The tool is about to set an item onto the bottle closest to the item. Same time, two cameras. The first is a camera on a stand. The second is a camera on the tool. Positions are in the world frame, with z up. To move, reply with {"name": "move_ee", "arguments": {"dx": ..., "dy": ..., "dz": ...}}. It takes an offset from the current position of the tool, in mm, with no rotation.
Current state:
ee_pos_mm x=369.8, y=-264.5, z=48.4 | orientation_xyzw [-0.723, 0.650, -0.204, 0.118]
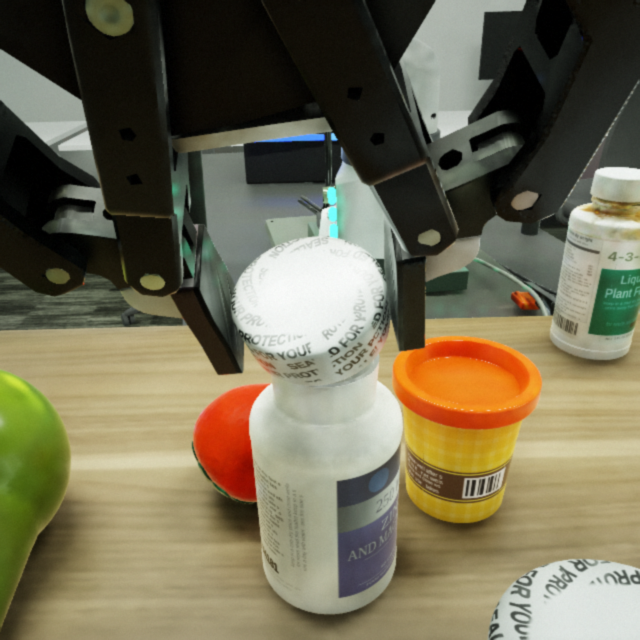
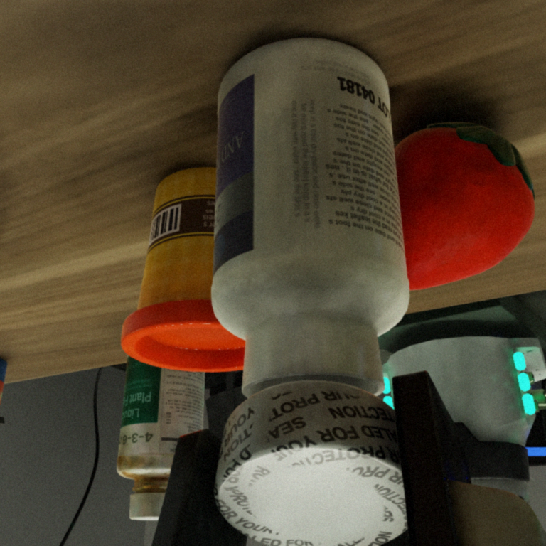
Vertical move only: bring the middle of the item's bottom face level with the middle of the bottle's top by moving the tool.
{"name": "move_ee", "arguments": {"dx": 0.0, "dy": 0.0, "dz": -10.0}}
